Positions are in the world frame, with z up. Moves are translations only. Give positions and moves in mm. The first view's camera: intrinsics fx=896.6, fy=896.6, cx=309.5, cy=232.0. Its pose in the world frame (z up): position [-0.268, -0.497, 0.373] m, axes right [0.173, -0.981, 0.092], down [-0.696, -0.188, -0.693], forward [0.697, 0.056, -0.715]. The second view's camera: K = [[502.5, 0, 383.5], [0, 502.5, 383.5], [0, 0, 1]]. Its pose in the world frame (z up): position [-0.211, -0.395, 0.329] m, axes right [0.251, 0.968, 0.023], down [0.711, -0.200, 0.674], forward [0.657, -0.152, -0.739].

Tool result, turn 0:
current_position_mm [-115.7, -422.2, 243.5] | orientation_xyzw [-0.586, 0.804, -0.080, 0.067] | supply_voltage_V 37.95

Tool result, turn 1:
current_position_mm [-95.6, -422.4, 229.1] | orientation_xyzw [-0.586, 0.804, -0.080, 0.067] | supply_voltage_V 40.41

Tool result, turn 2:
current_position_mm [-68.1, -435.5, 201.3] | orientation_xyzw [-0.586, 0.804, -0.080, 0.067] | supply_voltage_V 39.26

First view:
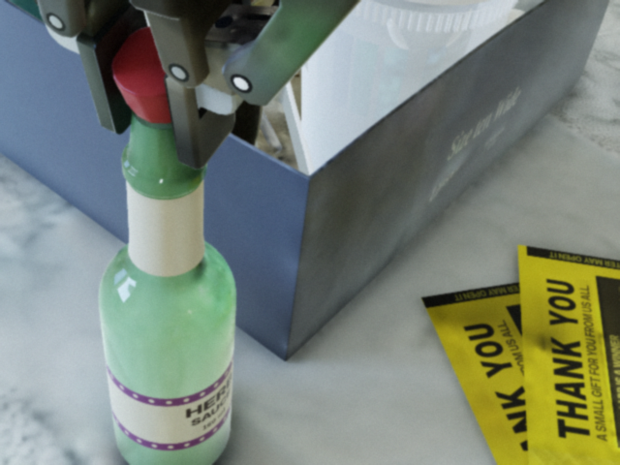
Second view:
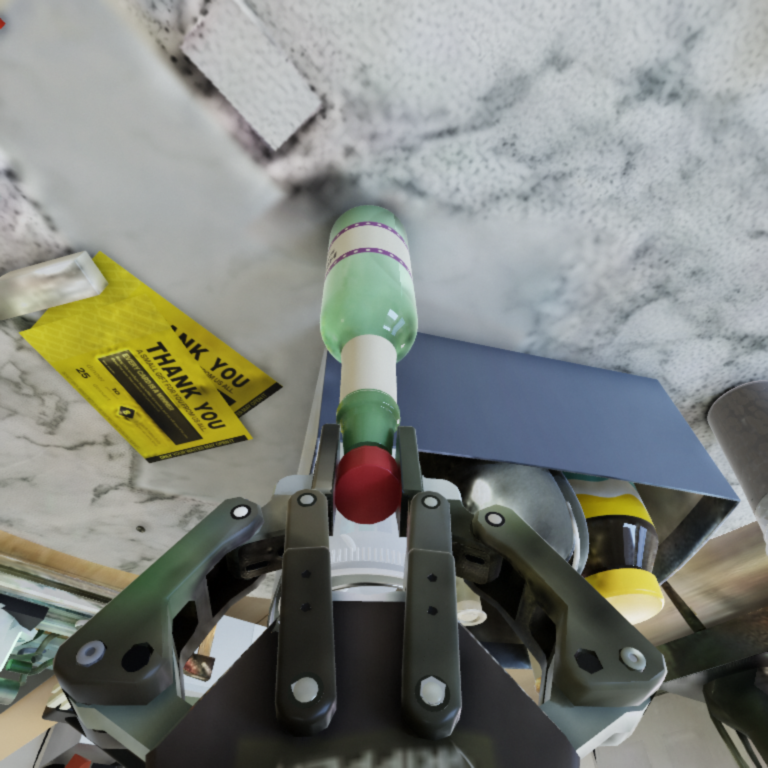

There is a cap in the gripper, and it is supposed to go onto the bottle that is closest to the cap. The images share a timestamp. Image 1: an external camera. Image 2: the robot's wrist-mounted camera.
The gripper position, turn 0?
[-115.7, -422.2, 243.5]
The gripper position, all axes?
[-68.1, -435.5, 201.3]
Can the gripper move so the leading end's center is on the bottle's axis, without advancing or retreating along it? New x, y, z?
[-70.0, -434.8, 201.3]
